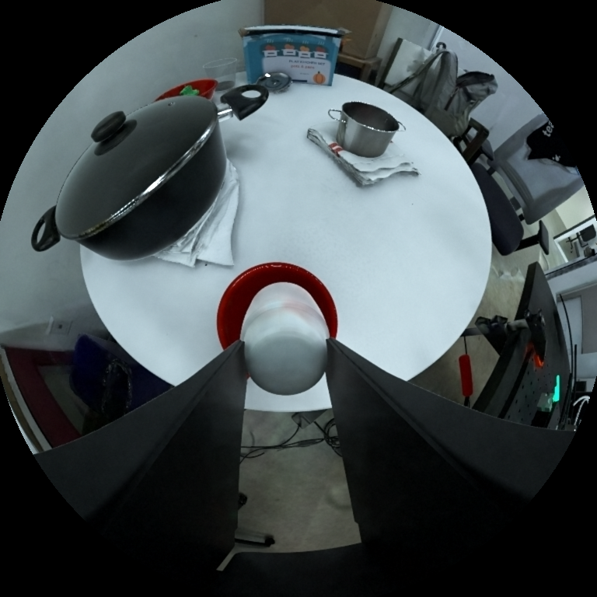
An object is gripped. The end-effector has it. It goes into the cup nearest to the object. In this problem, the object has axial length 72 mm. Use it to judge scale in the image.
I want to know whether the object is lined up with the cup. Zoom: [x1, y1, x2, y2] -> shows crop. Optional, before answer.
[150, 190, 420, 460]
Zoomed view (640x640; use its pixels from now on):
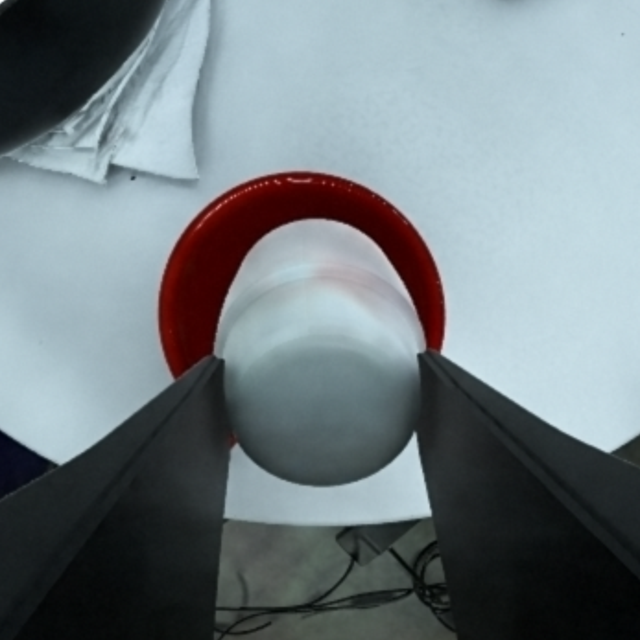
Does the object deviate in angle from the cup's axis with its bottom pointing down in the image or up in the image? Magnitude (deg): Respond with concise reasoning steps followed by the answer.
Bottom at (315, 299)
50 mm back along its center line: (322, 388)
If it were straight, that would be at (316, 263)
The difference has a component of 123.1 px down in the image
At about 5.5 px/mm, that's 123.1 / 5.5 = 22.4 mm
Its rear end leans asin(22.4 / 50) = 27° that way, so its bottom points up in the image
Answer: 27° up
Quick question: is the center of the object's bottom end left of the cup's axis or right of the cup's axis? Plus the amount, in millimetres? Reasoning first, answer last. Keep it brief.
Bottom at (315, 299), cup at (301, 309)
Gap along the axis ≈ 16.0 mm
Pushed straight in, it lands at (315, 305)
Its miss has a component of 13.8 px right
Scale that way ≈ 3.25 px/mm
Offset = 13.8 / 3.25 = 4.2 mm
Answer: 4.2 mm right
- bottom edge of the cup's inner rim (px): (301, 444)
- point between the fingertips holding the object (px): (315, 371)
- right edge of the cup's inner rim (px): (434, 310)
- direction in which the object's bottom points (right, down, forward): [-0.09, -0.25, 0.96]
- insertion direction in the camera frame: [-0.07, 0.21, 0.98]
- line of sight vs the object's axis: 19°
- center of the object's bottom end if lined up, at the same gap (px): (300, 303)
